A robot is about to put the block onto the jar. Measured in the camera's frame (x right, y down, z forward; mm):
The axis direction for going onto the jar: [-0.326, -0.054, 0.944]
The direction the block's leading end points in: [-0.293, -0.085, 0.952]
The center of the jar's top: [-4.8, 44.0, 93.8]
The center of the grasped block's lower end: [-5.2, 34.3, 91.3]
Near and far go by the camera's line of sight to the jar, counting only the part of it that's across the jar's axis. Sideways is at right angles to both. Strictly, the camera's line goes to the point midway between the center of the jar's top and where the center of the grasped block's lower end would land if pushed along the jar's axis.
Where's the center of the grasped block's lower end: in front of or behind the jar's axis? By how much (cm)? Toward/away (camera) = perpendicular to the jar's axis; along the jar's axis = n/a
0.91 cm in front
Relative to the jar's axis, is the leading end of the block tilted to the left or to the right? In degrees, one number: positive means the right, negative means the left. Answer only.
3
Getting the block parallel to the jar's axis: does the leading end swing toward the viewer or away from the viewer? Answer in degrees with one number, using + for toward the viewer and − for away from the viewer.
-1
